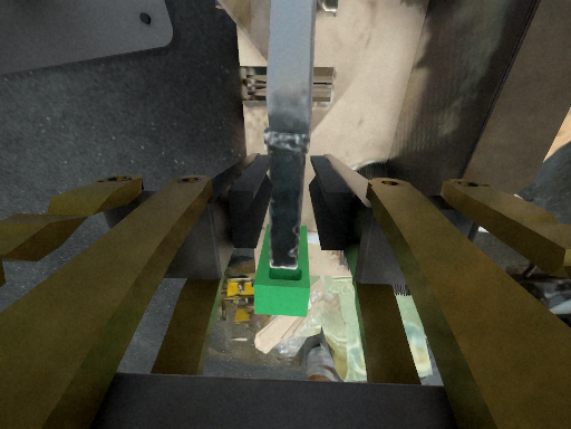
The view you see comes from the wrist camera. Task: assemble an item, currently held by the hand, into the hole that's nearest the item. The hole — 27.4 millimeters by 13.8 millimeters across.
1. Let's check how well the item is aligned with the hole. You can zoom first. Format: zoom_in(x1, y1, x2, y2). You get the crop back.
zoom_in(200, 160, 350, 310)
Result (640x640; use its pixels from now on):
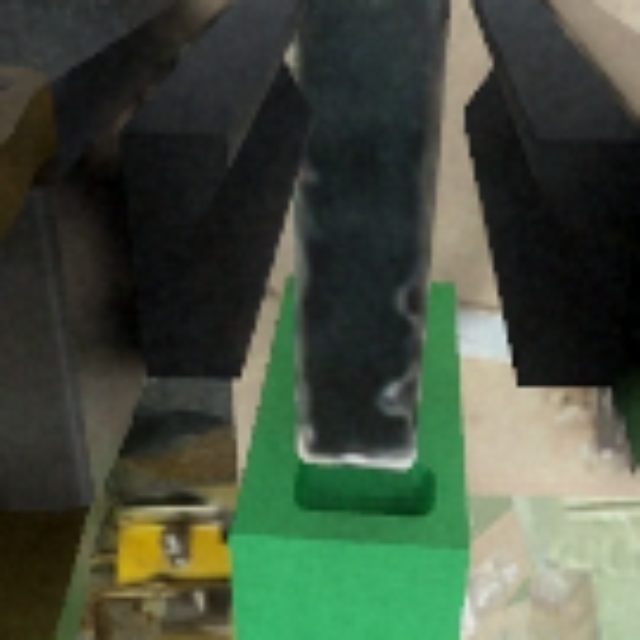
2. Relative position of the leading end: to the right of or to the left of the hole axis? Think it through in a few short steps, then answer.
Leading end at (357, 457), hole at (364, 486)
Gap along the axis ≈ 10.9 mm
Pushed straight in, it lands at (355, 499)
Its miss has a component of 8.8 px to the left
Scale that way ≈ 5.21 px/mm
Offset = 8.8 / 5.21 = 1.7 mm
Answer: left
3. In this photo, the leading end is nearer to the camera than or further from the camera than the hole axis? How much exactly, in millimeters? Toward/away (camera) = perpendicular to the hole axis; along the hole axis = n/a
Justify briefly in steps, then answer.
Leading end at (357, 457), hole at (364, 486)
Gap along the axis ≈ 10.9 mm
Pushed straight in, it lands at (355, 499)
Its miss has a component of 13.5 px nearer to the camera
Scale that way ≈ 3.93 px/mm
Offset = 13.5 / 3.93 = 3.4 mm
Answer: 3.4 mm nearer
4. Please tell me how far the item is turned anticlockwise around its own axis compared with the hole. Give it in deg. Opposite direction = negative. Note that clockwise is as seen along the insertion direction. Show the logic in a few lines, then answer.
Across its leading end, its midline runs from (300, 452) to (413, 461)
Matched to the hole, that would run from (300, 453) to (414, 460)
So it's rolled about 2° clockwise
Answer: -2
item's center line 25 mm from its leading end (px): (359, 350)
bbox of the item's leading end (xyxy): [300, 439, 413, 475]
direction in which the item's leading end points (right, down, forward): [-0.02, 0.85, 0.53]
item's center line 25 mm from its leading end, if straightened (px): (361, 348)
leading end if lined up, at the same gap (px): (366, 444)
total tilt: 2°
